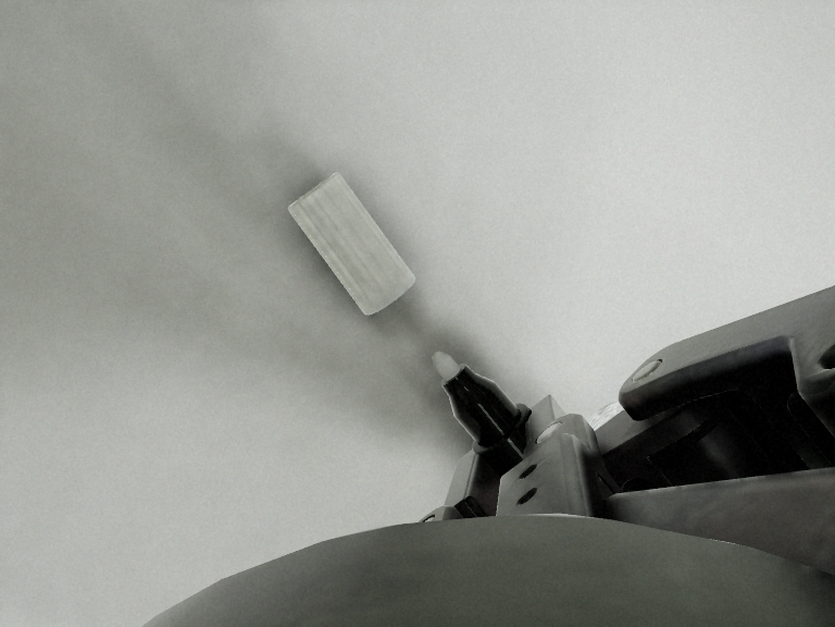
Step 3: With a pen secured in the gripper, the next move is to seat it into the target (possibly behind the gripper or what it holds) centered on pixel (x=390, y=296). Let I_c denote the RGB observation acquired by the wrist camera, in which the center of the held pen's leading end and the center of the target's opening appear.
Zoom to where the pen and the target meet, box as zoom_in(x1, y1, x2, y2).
zoom_in(320, 210, 600, 490)
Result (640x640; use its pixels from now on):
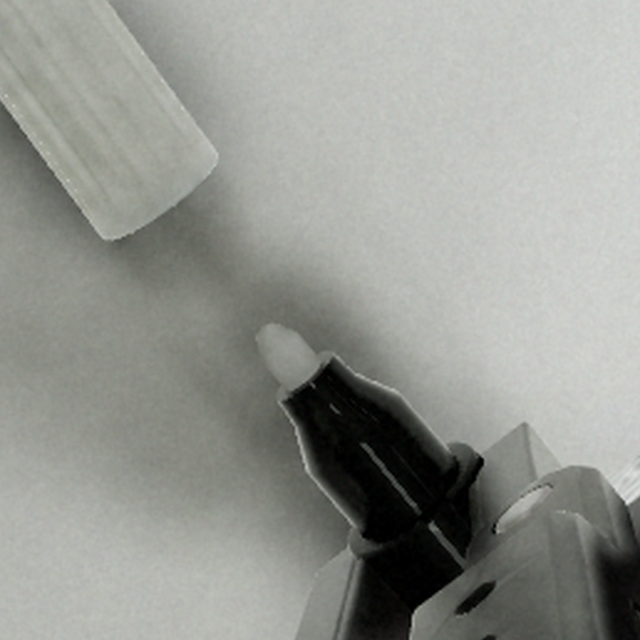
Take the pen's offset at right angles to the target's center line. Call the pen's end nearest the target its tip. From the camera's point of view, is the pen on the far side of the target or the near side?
The near side
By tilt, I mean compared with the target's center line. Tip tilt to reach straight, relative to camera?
3° toward the camera.
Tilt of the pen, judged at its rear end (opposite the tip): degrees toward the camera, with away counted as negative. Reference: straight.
3°
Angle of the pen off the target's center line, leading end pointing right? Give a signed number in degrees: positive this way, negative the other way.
-5
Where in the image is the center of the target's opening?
[161, 197]
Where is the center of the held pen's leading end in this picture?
[261, 326]
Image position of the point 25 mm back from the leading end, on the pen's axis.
[435, 527]
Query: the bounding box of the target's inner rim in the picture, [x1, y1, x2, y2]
[111, 159, 212, 236]
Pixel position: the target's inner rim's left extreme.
[110, 234]
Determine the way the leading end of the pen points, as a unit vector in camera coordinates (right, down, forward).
[-0.64, -0.74, -0.18]
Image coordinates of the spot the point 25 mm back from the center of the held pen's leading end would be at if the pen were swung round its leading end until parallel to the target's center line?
[414, 536]
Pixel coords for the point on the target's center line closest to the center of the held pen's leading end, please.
[239, 305]
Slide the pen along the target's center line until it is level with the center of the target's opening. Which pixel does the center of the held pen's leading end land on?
[178, 212]
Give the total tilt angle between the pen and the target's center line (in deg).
6°
